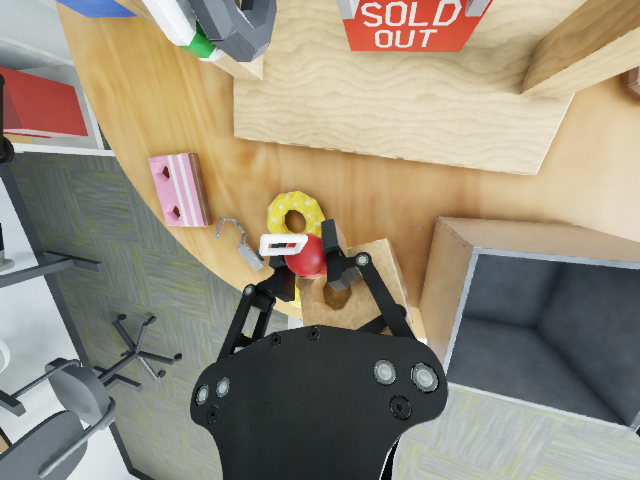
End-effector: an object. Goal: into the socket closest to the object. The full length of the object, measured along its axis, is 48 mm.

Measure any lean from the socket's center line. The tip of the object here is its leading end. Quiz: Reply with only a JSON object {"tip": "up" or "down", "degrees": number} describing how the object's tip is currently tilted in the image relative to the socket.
{"tip": "up", "degrees": 4}
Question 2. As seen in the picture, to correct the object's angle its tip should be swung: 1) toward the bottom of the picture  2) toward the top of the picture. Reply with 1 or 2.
1
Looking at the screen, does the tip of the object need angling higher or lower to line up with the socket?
Lower
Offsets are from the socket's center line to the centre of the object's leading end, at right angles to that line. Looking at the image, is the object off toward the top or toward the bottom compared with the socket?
It's off toward the top of the image.
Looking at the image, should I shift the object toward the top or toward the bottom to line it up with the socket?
Shift it toward the bottom of the image.
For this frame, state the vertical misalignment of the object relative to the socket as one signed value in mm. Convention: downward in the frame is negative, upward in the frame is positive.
+12.4 mm
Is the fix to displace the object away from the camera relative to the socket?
No
